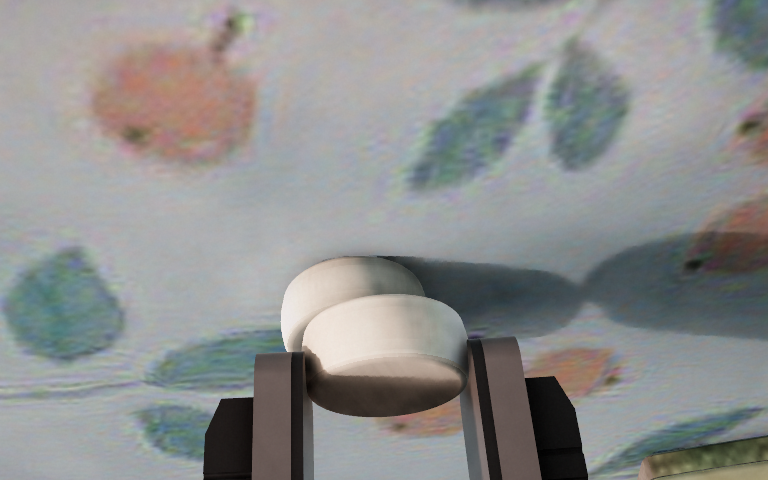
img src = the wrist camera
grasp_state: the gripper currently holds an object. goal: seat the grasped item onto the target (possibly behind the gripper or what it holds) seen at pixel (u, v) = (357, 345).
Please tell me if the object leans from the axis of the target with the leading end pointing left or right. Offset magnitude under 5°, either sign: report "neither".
neither
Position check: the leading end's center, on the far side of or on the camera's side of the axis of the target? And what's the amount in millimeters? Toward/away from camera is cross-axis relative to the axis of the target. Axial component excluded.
13.0 mm to the camera's side
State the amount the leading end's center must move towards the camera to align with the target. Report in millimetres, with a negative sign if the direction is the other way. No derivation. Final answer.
-13.0
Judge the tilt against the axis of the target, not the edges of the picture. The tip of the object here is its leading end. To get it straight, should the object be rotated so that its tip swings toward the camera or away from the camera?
Away from the camera
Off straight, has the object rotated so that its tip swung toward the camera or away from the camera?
Toward the camera
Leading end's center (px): [383, 327]
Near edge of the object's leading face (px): [381, 290]
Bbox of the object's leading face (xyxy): [303, 290, 462, 360]
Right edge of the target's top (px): [429, 338]
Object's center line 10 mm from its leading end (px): [388, 390]
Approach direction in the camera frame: [-0.08, -0.78, 0.61]
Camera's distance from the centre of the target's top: 15.1 cm
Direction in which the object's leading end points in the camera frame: [-0.07, -0.86, 0.51]
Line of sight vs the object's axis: 65°
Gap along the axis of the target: 5.3 mm
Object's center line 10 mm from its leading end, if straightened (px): [389, 386]
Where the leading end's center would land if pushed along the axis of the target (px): [380, 298]
